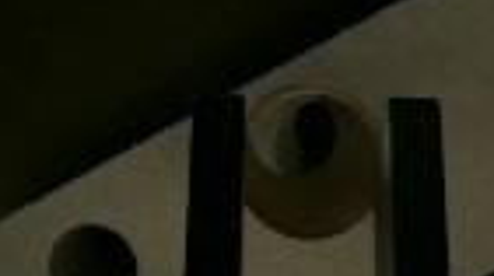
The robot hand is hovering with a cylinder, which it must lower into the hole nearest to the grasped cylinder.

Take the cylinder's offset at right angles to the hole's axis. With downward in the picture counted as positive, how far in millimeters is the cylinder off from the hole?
-5.5 mm
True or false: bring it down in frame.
True
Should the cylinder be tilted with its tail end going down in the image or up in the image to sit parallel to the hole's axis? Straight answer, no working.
Down
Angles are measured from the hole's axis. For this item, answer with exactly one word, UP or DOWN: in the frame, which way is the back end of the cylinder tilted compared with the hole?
UP
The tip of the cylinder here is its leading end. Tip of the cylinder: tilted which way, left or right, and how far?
10° to the left
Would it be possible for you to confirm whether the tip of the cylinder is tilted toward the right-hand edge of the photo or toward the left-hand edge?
It is tilted toward the left-hand edge.
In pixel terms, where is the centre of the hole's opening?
[322, 148]
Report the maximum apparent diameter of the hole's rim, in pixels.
97 px
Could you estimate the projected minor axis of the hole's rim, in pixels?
94 px
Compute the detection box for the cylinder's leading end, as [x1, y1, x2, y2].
[245, 85, 341, 180]
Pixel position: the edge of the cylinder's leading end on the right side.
[341, 133]
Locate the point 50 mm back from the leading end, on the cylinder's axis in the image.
[301, 147]
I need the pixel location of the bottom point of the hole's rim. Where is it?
[321, 196]
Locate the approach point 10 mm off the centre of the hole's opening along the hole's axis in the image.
[316, 156]
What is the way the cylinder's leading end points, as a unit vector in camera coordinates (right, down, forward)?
[-0.04, -0.01, 1.00]
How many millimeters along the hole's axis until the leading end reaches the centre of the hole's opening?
Unclear when looking along the axis: roughly 0 to 14 mm. A look from the side would help.
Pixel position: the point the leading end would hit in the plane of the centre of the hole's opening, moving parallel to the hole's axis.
[300, 125]
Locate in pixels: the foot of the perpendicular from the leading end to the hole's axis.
[316, 157]
